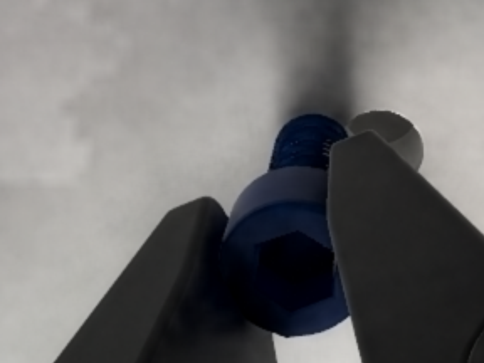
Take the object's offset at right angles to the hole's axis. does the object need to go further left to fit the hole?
no
